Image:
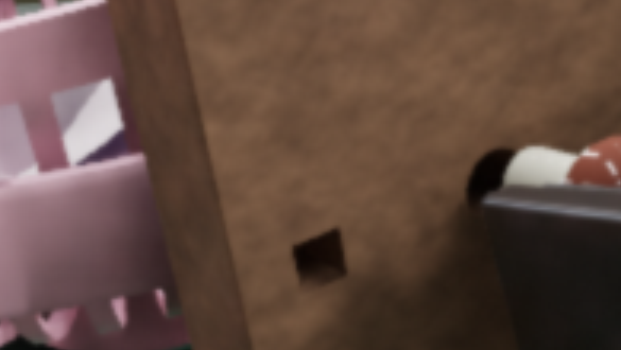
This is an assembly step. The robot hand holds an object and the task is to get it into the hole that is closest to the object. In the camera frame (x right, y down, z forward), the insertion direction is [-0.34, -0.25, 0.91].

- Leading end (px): (529, 179)
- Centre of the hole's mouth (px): (496, 184)
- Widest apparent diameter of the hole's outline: 76 px
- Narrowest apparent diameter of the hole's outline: 55 px
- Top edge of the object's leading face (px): (542, 147)
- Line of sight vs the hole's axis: 46.3°
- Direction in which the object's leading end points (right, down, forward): [-0.35, -0.25, 0.90]
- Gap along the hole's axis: 4 mm
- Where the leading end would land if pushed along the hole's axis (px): (497, 170)
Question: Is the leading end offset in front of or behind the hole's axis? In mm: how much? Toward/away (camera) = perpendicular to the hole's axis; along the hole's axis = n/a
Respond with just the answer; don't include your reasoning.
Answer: 1 mm in front
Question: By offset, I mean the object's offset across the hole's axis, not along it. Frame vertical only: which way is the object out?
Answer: Toward the top
